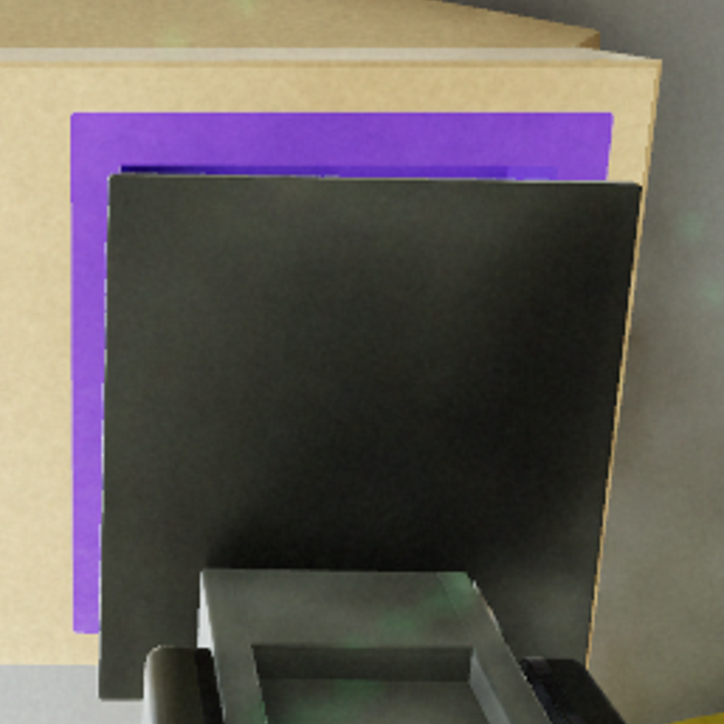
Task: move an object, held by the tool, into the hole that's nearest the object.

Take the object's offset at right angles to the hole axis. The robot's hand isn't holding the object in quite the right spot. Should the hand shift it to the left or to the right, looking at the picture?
It should shift it to the right.

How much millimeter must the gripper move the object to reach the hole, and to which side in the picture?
2 mm to the right

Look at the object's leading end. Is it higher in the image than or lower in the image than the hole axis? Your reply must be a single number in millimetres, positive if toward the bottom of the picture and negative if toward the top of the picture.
-5

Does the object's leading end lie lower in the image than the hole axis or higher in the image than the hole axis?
higher

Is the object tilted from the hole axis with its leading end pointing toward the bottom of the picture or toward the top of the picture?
up

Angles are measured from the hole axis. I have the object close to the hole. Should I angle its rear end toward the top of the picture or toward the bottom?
Top

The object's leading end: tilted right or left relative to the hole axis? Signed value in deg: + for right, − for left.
-1.4

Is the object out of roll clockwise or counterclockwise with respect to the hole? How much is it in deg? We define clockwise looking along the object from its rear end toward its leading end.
0.9° clockwise
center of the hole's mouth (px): (325, 391)
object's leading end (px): (350, 442)
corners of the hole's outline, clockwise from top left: (119, 164), (558, 165), (514, 598), (116, 593)
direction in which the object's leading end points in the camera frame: [0.01, -0.39, 0.92]
